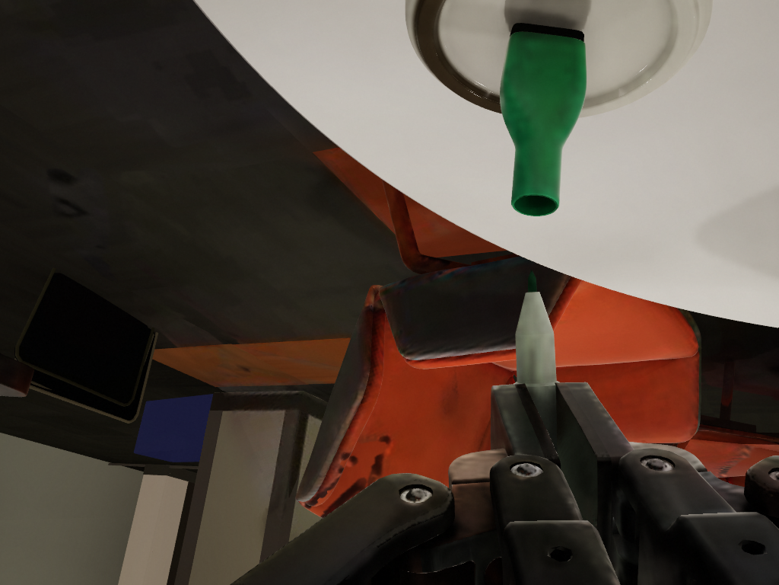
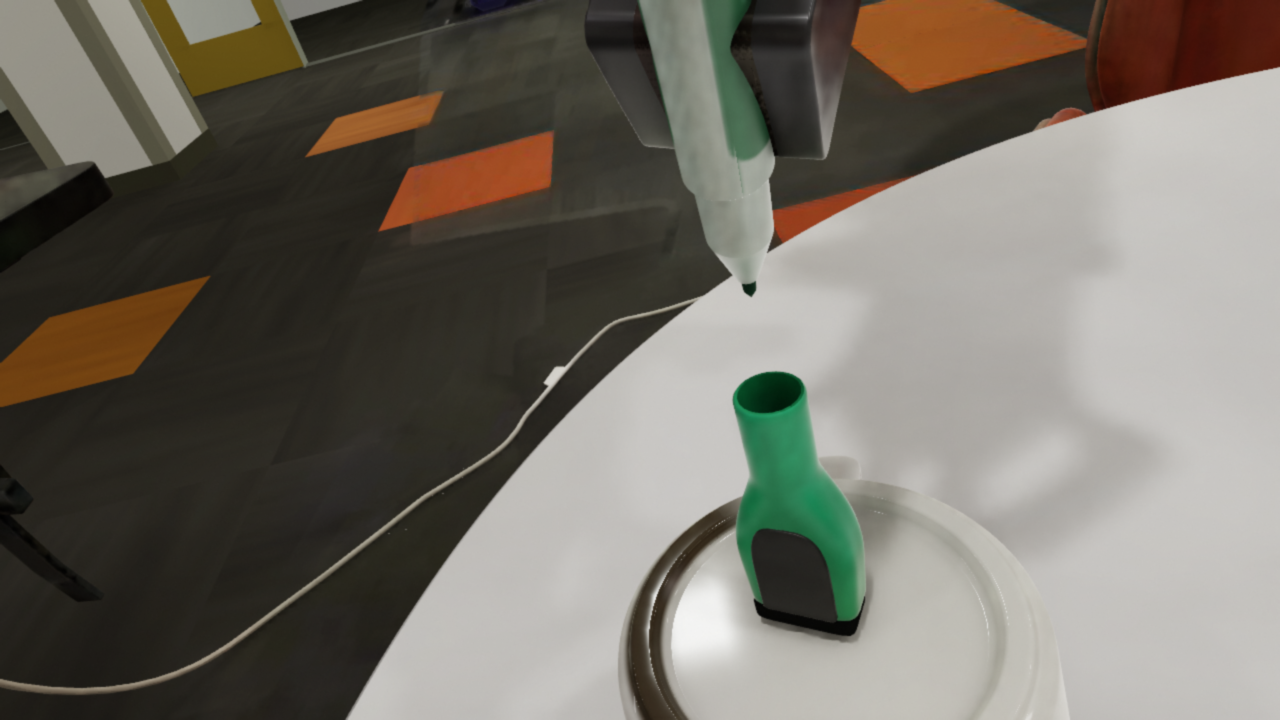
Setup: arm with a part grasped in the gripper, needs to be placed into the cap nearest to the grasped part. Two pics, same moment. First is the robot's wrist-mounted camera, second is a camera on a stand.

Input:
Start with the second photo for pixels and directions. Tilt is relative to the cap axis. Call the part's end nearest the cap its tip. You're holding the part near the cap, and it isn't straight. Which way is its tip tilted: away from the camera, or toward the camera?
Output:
away
